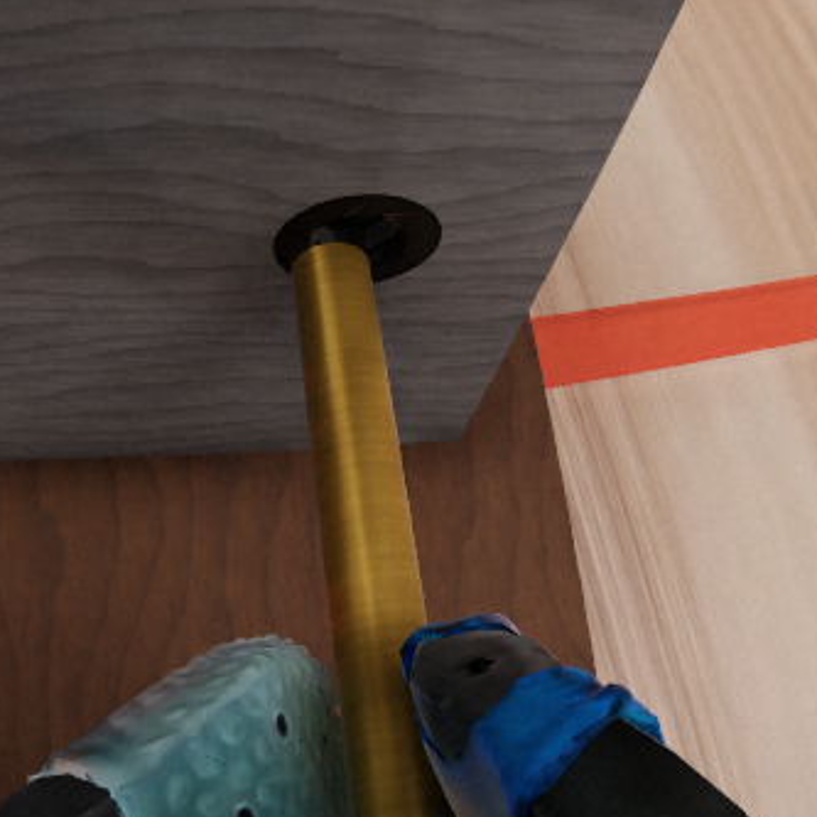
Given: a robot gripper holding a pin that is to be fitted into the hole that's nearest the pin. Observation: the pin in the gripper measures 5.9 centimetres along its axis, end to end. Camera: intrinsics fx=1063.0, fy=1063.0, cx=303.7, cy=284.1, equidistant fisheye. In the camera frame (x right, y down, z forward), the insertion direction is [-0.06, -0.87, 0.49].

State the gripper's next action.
Tilt the pin's back end 2.3 deg to the left and 8.0 deg further from the camera, pivoting on its leading end. Shift the pin 3.2 mm to the right and 1.9 mm further from the camera. Then slide it straight in.

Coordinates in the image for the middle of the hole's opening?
(358, 241)

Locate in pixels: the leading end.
(329, 263)

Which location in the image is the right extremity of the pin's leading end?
(368, 258)

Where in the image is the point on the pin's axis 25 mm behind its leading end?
(359, 480)

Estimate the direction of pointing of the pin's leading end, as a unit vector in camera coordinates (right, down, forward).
[-0.09, -0.79, 0.61]

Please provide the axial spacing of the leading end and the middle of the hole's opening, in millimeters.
3.4 mm

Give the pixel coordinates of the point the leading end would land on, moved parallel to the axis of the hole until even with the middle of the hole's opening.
(327, 235)
